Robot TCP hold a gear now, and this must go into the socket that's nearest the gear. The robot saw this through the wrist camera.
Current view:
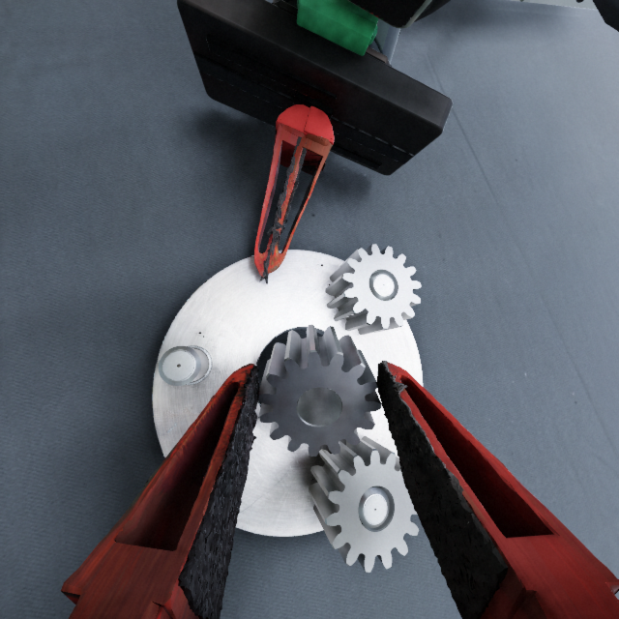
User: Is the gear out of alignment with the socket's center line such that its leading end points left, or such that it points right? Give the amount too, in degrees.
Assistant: 12° right

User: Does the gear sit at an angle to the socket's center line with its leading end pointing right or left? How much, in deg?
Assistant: 12° right

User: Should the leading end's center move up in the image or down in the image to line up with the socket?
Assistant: down

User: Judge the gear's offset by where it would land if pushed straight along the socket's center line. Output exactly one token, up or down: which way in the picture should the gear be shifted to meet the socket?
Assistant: down

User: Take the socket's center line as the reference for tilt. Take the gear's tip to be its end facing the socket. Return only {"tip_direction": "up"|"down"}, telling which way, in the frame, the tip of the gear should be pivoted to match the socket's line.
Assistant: {"tip_direction": "down"}

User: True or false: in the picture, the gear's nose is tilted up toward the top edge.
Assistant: True
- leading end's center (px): (315, 369)
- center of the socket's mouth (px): (305, 377)
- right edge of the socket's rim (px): (352, 376)
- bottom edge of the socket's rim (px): (305, 431)
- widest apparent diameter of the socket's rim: 104 px
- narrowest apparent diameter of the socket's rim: 97 px
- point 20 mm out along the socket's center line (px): (317, 379)
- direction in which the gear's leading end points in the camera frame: [-0.03, -0.28, 0.96]
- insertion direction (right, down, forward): [-0.25, 0.20, 0.95]

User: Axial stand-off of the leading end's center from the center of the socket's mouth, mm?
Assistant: Unclear from nearly end-on: probably 7 to 22 mm. A side view would settle it.
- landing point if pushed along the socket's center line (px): (305, 368)
